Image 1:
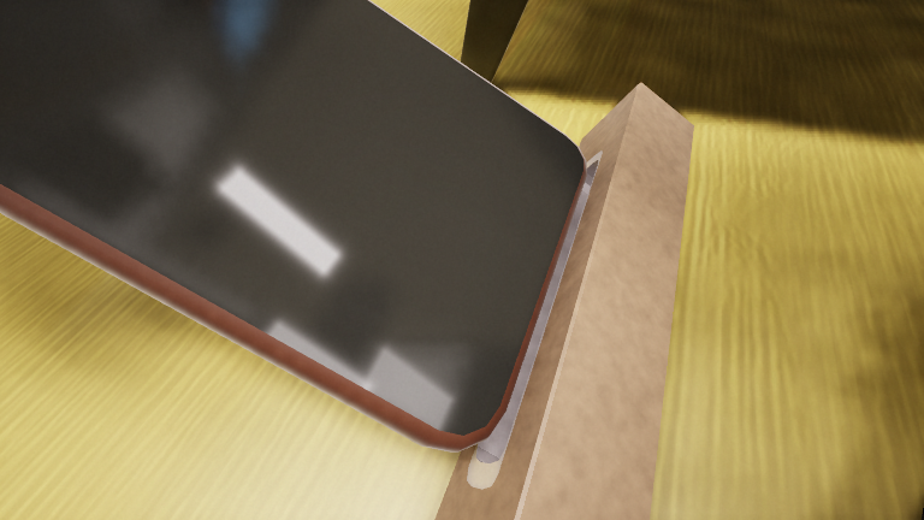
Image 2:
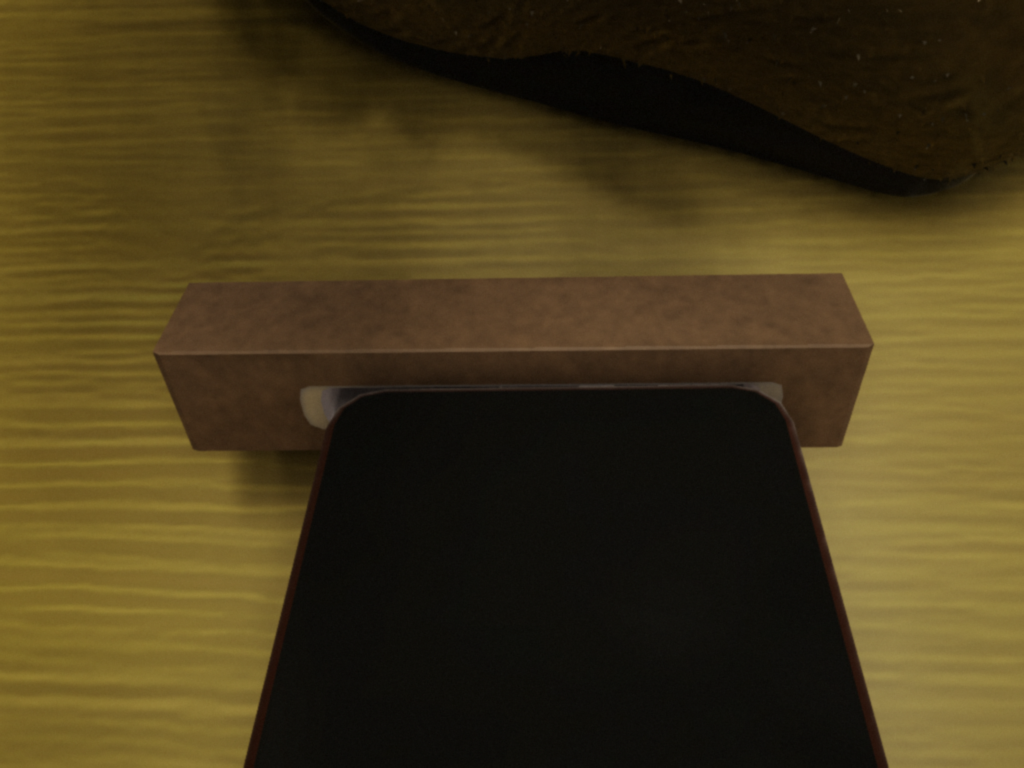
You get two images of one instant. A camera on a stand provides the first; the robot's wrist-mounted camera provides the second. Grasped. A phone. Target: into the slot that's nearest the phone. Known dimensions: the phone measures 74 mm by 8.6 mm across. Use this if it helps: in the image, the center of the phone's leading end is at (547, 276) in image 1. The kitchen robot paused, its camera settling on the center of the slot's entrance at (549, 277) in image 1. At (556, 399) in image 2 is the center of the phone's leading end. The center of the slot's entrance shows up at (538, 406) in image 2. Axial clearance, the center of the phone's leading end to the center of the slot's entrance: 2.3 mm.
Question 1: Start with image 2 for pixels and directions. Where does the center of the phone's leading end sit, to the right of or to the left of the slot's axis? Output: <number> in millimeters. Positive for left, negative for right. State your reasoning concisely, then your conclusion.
Leading end at (556, 399), slot at (538, 406)
Gap along the axis ≈ 2.3 mm
Pushed straight in, it lands at (556, 389)
Its miss has a component of 17.9 px right
Scale that way ≈ 5.89 px/mm
Offset = 17.9 / 5.89 = 3.0 mm
Answer: -3.0

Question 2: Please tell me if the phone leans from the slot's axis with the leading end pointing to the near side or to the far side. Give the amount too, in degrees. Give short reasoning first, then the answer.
If it were straight, the phone would be seen about 43° from end-on
It's seen about 46° from end-on
Its rear end leans 46 - 43 = 3° to the far side, so its leading end points to the near side
Answer: Near side, 3°

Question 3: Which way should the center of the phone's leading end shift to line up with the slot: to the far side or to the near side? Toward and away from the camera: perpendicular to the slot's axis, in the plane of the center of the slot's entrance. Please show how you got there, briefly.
Image 2: leading end at (556, 399), slot at (538, 406)
Image 1: leading end at (547, 276), slot at (549, 277)
Let g be the gap along the axis, d the offset away from image 2's camera, and s the offset to the right in image 2
s ≈ 3.0 mm
In image 2 it looks -1.3 mm out along the axis: 0.69 g + 0.73 d - 0.01 s = -1.3
In image 1 it looks 0.4 mm out along the axis: 0.93 g + 0.28 d - 0.22 s = 0.4
Solving: g = 2.3 mm, d = -3.9 mm
Answer: Far side

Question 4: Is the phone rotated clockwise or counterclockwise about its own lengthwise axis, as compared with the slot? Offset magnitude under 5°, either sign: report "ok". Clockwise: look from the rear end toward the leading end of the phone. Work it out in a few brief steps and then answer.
Across its leading end, its midline runs from (361, 401) to (756, 396)
Matched to the slot, that would run from (361, 400) to (756, 398)
So it's rolled about 1° counterclockwise
Answer: ok
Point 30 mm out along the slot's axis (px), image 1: (428, 196)
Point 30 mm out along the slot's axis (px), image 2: (537, 548)
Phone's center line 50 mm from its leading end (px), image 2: (559, 688)
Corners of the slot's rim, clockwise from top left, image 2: (317, 388), (763, 384), (755, 424), (327, 427)
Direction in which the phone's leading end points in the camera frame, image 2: [0.03, -0.71, 0.70]
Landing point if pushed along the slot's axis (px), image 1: (556, 283)

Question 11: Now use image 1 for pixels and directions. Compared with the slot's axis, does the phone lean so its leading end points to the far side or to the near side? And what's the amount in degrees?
Near side, 3°

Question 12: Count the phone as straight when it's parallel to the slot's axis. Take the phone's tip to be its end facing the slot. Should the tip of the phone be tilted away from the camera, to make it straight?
Yes

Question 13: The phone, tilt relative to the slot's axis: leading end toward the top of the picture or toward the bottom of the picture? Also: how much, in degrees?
Up, 2°

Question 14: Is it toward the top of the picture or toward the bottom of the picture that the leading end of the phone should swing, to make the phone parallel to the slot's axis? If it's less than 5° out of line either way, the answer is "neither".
neither
